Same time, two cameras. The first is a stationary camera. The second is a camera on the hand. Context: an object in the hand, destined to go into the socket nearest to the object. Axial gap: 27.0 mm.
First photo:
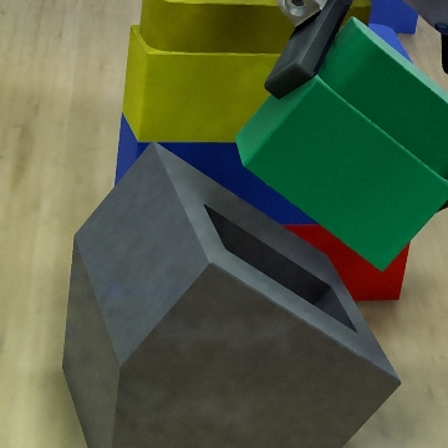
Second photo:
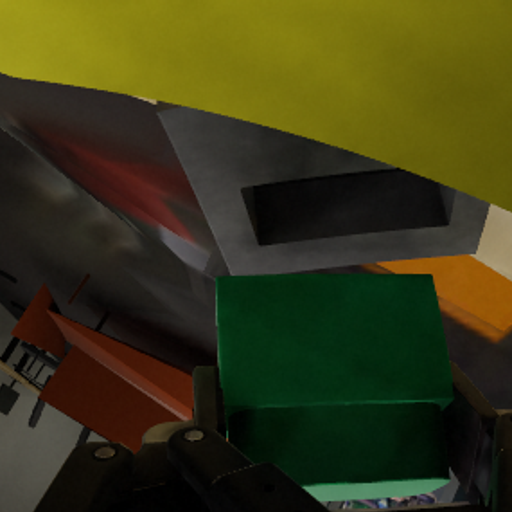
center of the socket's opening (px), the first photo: (281, 268)
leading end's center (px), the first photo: (308, 204)
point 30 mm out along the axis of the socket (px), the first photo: (335, 206)
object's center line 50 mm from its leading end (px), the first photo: (404, 94)
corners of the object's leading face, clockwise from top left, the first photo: (234, 136), (368, 239), (382, 273), (242, 165)
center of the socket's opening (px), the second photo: (353, 205)
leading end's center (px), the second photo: (320, 299)
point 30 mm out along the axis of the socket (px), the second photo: (368, 290)
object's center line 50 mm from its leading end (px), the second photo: (337, 462)
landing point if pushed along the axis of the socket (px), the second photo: (310, 225)
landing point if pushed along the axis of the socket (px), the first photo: (258, 261)
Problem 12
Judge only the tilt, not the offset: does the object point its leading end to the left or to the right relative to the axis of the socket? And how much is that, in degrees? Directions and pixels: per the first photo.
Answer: 0°
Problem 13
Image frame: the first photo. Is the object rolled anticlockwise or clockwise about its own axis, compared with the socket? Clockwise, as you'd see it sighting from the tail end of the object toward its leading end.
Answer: clockwise
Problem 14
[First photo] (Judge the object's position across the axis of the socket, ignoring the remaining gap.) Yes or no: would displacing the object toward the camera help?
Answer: No
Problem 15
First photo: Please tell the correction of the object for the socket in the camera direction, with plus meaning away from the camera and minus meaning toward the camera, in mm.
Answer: +14 mm
